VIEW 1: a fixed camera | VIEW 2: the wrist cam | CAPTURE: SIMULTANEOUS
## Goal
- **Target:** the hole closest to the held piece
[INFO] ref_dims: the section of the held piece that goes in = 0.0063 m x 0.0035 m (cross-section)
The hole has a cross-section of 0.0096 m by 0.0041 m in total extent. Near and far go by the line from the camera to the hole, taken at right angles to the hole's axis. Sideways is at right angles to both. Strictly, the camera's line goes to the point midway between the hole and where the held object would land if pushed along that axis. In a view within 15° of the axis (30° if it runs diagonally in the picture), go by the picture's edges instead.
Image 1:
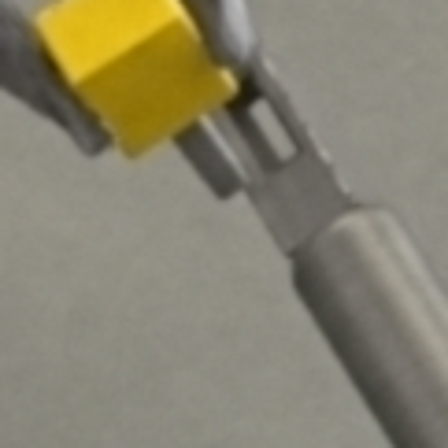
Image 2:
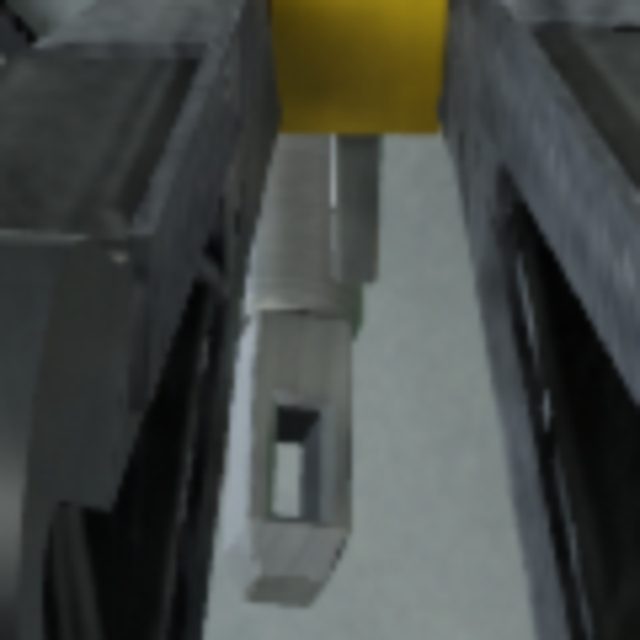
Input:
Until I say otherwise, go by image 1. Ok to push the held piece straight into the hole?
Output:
No. Tilt the held piece's rear end 13° toward the bottom of the picture and 9° to the far side, pivoting on its leading end. Shift the held piece 5.8 mm toward the top of the picture and 7.4 mm to the far side. Then slide it straight in.
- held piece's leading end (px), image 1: [227, 178]
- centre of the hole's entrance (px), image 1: [253, 123]
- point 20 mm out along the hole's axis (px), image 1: [162, 93]
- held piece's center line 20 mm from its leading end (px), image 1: [178, 113]
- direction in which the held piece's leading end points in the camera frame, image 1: [0.20, 0.31, 0.93]
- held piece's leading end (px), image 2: [355, 265]
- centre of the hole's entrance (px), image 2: [301, 457]
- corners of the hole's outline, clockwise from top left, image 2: [276, 397], [328, 404], [326, 519], [272, 512]
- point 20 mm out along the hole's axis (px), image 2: [366, 350]
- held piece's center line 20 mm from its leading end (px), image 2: [357, 133]
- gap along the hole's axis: 16.1 mm
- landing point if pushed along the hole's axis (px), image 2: [306, 353]
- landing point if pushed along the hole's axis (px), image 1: [299, 201]

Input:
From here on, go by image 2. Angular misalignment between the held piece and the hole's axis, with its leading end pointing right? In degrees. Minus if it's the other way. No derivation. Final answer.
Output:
13

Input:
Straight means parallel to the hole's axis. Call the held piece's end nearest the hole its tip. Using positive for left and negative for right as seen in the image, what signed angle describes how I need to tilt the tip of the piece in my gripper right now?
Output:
13°

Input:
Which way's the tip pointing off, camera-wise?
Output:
Away from the camera.
